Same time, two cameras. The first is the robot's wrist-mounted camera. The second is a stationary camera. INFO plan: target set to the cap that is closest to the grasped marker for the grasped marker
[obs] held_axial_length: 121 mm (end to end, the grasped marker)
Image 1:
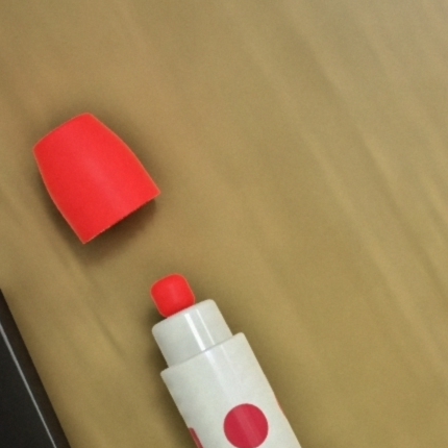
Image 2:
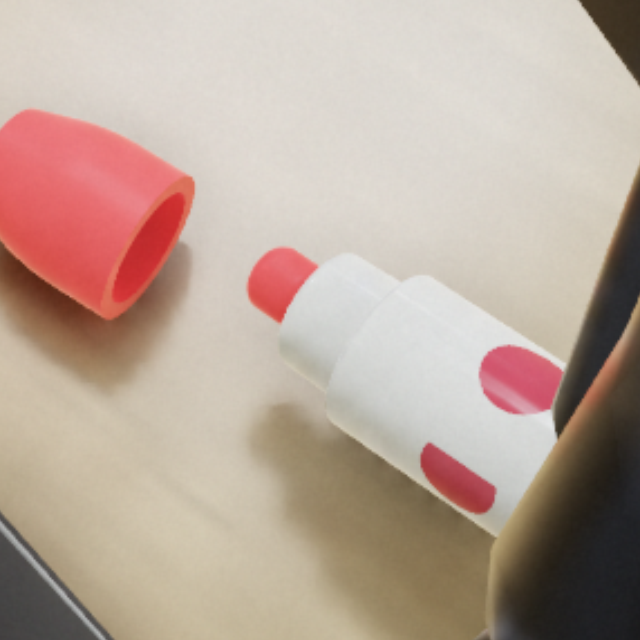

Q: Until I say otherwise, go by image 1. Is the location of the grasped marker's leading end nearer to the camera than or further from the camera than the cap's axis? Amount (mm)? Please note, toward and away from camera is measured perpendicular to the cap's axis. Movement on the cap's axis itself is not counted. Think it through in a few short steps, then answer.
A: Image 1: leading end at (163, 278), cap at (122, 218)
Image 2: leading end at (261, 269), cap at (148, 248)
Let g be the gap along the axis, d the offset away from image 1's camera, and s the offset to the right in image 1
s ≈ -0.2 mm
In image 1 it looks 12.9 mm out along the axis: 1.0 g + 0.01 d = 12.9
In image 2 it looks -4.1 mm across the axis (down is positive): 0.5 d - 0.87 s = -4.1
Solving: g = 13.0 mm, d = -8.5 mm
=> Nearer, 8.5 mm
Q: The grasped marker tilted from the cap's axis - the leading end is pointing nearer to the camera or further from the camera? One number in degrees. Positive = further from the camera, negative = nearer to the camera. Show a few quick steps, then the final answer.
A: If it were straight, the grasped marker would be seen about 94° from end-on
It's seen about 84° from end-on
Its back end leans 94 - 84 = 10° nearer to the camera, so its leading end points further from the camera
=> 10
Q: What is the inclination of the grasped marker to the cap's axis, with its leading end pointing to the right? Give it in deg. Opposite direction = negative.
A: 8
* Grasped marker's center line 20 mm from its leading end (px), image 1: (213, 376)
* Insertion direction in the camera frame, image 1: [-0.54, -0.80, -0.26]
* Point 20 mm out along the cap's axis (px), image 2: (309, 347)
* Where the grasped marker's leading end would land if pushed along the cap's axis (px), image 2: (153, 203)
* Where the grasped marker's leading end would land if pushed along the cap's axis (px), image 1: (121, 218)
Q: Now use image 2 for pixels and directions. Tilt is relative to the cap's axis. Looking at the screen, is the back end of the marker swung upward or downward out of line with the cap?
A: downward
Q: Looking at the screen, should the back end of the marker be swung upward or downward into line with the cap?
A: upward
